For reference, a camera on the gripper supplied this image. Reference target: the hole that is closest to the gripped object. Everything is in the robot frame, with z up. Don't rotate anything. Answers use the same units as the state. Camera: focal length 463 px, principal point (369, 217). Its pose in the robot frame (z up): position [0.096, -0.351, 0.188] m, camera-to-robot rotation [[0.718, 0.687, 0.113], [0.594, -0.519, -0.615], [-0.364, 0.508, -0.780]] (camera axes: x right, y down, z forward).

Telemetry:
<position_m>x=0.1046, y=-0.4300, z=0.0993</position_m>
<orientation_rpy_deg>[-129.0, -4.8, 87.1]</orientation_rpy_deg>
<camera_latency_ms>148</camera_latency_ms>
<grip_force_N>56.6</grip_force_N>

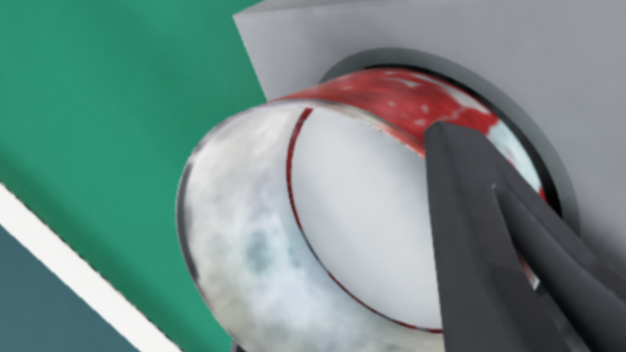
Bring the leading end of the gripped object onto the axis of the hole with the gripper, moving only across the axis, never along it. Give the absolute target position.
x=0.1059, y=-0.4312, z=0.0990
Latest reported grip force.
56.6 N
